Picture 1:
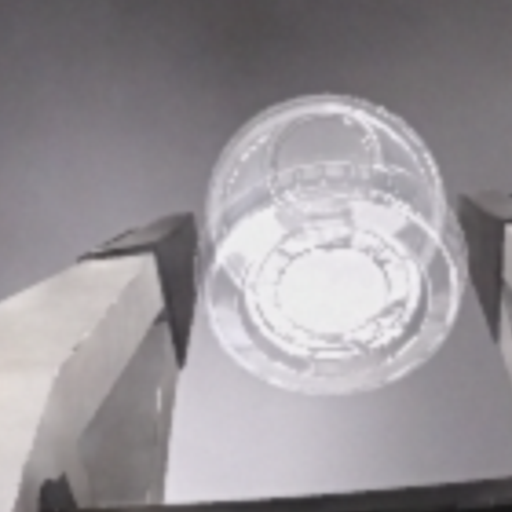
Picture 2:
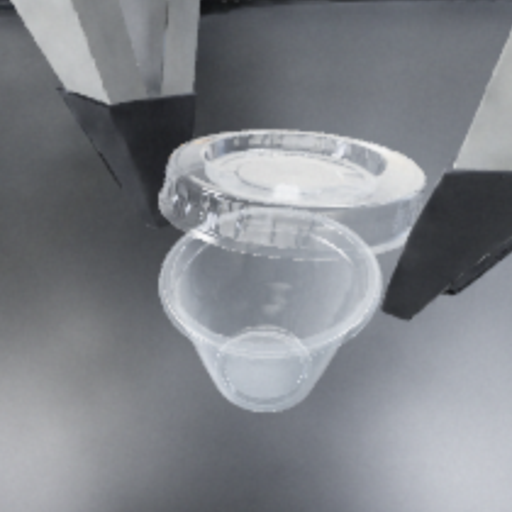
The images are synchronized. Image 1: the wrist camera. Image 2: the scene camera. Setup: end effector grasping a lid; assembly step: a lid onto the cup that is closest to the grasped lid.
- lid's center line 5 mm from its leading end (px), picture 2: (289, 171)

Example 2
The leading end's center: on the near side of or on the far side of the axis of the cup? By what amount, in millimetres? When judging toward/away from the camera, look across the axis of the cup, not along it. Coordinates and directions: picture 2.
6.4 mm to the far side

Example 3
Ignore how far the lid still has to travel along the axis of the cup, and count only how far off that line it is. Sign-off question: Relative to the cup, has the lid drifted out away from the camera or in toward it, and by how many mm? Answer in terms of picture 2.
Out away from the camera, 6.4 mm
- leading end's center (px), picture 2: (284, 199)
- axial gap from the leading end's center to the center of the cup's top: 11.5 mm

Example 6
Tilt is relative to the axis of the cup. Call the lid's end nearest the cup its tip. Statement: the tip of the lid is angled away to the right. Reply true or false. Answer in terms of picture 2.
false
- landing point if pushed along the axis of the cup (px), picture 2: (281, 247)
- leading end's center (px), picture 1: (331, 275)
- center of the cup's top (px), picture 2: (265, 268)

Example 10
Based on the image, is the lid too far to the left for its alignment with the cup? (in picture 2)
No

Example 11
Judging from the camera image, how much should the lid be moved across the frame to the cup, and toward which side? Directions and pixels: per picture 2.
3.1 mm toward the left
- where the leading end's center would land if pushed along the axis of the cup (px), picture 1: (330, 252)
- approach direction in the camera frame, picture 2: [0.13, 0.65, 0.75]

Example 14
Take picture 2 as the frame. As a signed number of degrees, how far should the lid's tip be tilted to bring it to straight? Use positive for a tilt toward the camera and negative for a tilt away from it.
-12°

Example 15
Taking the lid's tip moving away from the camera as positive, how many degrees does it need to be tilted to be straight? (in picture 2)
12°
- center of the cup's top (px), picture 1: (325, 215)
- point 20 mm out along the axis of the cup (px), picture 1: (327, 254)
